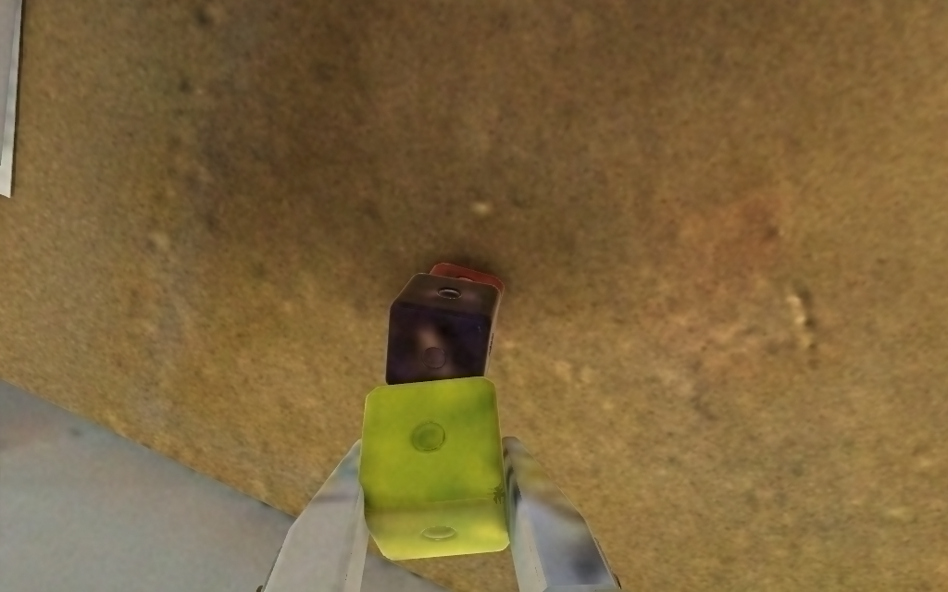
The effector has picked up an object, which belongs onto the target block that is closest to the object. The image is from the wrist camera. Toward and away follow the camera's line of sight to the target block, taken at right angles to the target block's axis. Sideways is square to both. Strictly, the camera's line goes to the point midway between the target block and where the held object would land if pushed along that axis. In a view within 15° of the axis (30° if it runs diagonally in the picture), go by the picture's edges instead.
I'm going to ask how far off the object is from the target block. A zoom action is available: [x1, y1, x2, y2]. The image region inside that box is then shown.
[220, 160, 590, 530]
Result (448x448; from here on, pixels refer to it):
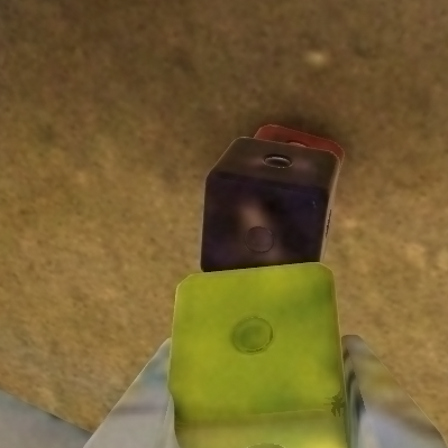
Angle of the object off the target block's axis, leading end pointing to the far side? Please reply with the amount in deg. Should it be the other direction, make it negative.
-19
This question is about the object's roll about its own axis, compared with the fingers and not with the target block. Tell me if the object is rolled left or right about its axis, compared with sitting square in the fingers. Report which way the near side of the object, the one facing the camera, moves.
left
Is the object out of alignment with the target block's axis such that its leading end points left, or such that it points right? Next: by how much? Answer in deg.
left, 19°
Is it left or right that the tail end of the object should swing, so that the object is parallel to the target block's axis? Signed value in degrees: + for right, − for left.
-19
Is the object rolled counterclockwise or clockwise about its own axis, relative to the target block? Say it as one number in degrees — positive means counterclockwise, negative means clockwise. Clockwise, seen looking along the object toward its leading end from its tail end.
+11
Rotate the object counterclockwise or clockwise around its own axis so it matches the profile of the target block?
clockwise
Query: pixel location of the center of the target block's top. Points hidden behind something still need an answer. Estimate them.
[259, 240]
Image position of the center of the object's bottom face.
[264, 305]
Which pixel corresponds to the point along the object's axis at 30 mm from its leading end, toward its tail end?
[265, 427]
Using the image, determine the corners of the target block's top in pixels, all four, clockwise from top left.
[205, 176], [325, 197], [310, 300], [198, 279]
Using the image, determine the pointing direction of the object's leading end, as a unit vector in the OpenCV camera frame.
[-0.05, -0.72, 0.70]
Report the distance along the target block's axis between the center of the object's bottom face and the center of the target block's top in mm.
31 mm
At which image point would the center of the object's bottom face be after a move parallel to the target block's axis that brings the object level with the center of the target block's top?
[287, 242]
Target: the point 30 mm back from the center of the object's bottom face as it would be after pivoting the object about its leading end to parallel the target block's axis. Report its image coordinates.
[231, 388]
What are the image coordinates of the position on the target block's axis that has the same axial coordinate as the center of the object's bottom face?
[230, 301]
